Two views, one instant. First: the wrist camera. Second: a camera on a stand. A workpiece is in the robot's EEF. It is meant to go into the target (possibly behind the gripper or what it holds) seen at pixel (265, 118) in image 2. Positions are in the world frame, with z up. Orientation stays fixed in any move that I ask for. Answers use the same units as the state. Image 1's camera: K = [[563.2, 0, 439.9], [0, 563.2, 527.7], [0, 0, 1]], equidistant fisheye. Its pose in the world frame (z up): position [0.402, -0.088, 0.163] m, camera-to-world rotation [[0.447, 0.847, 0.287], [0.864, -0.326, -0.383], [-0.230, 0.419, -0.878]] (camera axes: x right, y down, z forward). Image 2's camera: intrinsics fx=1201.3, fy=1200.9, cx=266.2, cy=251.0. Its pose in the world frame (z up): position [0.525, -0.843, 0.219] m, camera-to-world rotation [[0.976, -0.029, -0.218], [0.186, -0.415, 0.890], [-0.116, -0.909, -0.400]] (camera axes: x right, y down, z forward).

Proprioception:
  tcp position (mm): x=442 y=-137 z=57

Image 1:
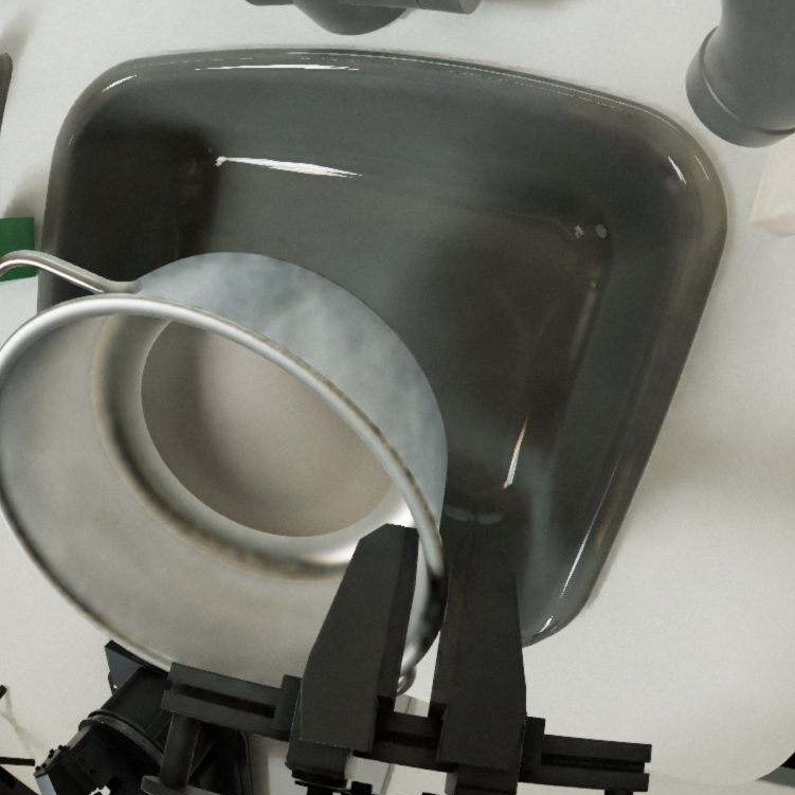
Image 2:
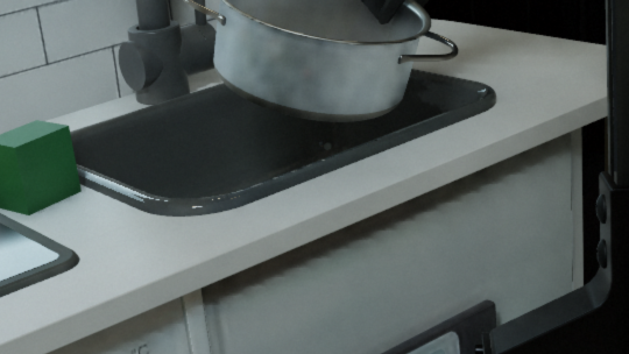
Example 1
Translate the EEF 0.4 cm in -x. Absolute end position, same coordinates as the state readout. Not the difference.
x=438 y=-137 z=57
